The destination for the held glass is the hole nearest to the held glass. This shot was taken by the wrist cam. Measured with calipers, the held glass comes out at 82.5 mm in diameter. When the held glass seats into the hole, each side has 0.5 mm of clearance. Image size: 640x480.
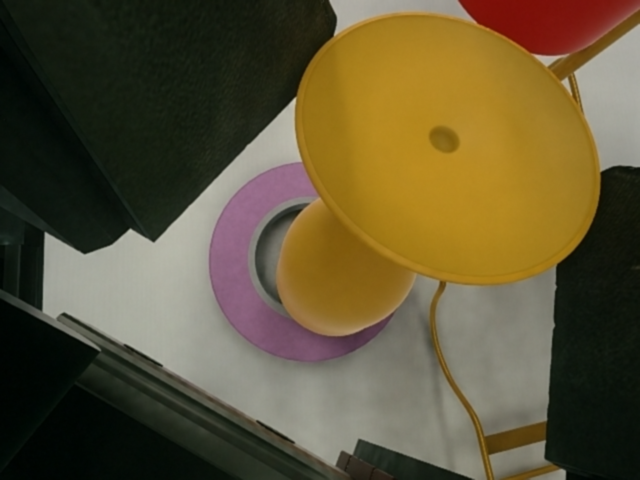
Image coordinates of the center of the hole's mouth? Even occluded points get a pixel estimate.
[311, 257]

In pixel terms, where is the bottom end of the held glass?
[334, 276]

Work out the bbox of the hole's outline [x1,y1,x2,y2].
[255, 203, 366, 314]

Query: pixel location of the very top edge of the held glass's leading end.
[332, 222]

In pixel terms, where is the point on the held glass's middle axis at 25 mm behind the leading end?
[340, 268]

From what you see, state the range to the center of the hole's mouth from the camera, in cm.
24.0 cm

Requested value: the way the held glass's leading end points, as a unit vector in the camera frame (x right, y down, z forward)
[-0.13, 0.32, 0.94]

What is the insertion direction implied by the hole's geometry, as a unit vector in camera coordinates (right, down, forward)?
[-0.09, 0.13, 0.99]

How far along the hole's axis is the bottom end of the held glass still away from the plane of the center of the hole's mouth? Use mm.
Hard to tell from nearly end-on: roughly 0 to 18 mm. A look from the side would help.

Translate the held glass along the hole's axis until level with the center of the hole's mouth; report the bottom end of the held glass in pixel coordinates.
[332, 276]

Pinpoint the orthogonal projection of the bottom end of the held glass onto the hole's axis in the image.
[312, 256]

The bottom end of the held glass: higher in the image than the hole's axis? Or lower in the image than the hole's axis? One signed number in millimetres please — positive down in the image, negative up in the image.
13.8

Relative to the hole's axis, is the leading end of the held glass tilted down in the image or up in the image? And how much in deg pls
11.1° down

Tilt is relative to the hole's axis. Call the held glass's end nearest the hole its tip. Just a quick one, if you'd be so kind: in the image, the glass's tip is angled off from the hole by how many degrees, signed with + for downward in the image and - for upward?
+11.1°

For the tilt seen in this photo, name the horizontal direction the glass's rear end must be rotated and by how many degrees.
Left, 2.2°

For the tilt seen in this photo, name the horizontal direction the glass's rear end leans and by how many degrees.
Right, 2.2°
